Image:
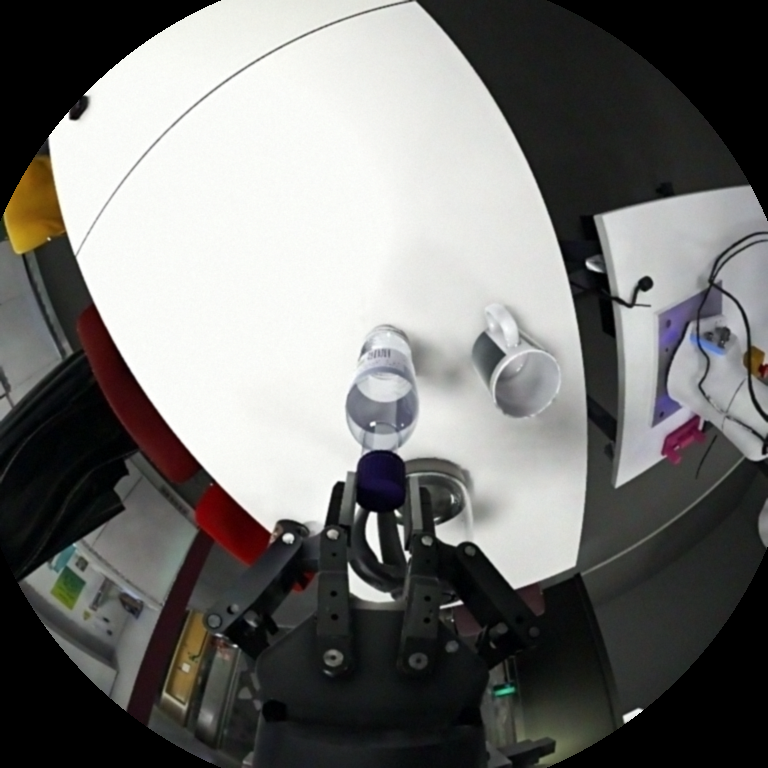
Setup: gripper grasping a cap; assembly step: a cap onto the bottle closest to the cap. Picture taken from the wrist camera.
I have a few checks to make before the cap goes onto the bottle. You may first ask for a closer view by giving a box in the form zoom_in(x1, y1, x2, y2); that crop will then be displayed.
zoom_in(310, 380, 470, 540)
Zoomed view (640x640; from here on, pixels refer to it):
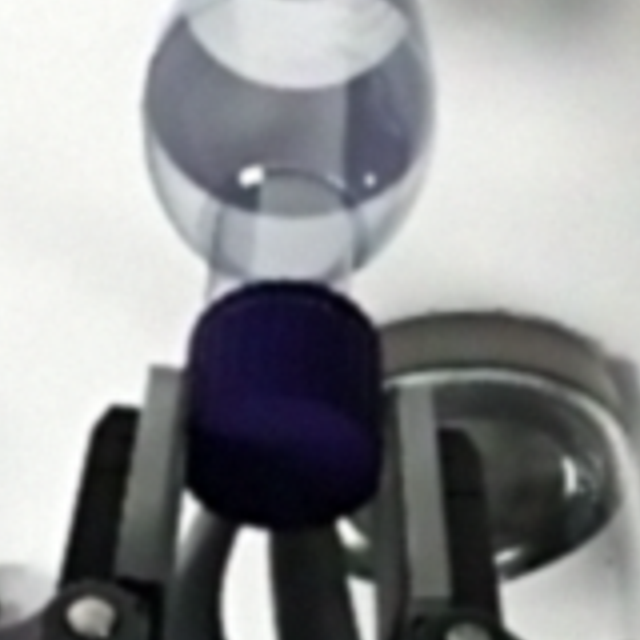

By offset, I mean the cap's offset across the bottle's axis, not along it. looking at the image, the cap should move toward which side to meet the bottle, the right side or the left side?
the left side

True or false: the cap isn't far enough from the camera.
True

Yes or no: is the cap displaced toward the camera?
Yes

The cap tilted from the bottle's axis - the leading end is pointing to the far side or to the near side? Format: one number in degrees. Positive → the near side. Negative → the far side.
-0.8

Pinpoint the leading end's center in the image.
(284, 349)

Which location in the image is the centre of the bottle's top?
(282, 238)

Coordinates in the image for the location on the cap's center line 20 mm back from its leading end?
(281, 445)

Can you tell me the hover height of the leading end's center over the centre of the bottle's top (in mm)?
34.4 mm

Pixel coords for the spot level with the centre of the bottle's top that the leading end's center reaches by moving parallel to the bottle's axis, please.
(291, 214)
